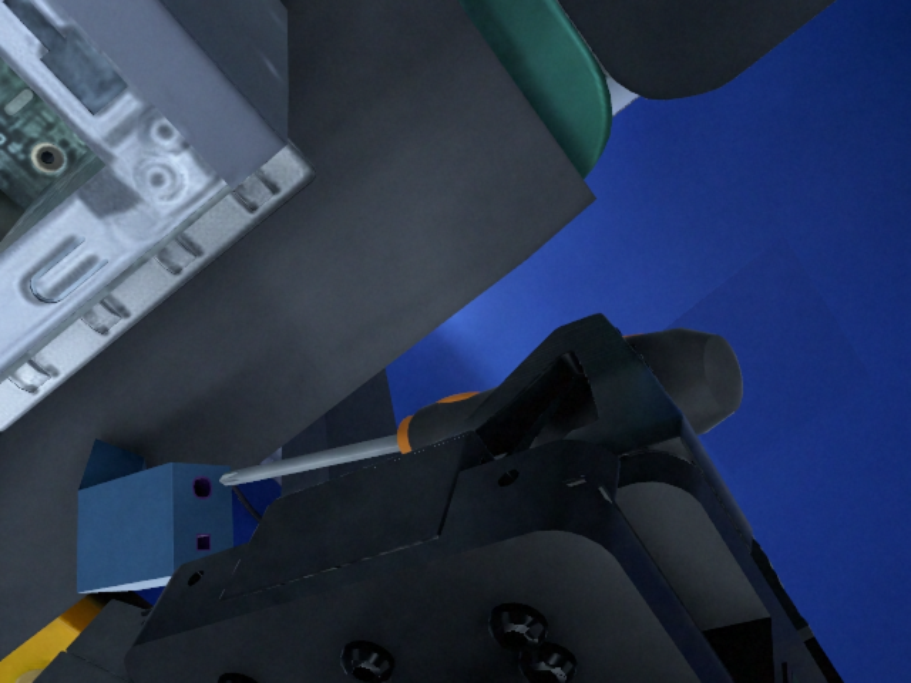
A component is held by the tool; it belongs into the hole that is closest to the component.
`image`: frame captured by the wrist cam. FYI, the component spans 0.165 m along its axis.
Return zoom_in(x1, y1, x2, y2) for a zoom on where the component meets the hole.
zoom_in(140, 400, 290, 550)
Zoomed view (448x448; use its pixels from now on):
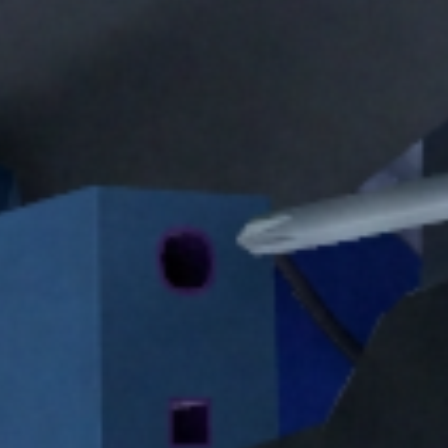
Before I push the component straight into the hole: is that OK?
Yes. It's lined up and straight, so push it straight in.
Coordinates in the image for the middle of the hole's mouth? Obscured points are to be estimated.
(186, 260)
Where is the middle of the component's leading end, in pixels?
(244, 239)
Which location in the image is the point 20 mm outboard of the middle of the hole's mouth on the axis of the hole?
(306, 228)
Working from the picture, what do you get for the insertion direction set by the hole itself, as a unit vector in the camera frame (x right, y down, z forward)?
[-0.75, 0.25, 0.62]
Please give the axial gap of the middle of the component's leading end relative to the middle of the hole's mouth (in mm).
10.7 mm
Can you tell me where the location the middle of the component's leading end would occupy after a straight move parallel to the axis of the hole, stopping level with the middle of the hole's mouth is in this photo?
(180, 256)
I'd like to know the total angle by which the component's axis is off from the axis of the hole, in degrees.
2 deg
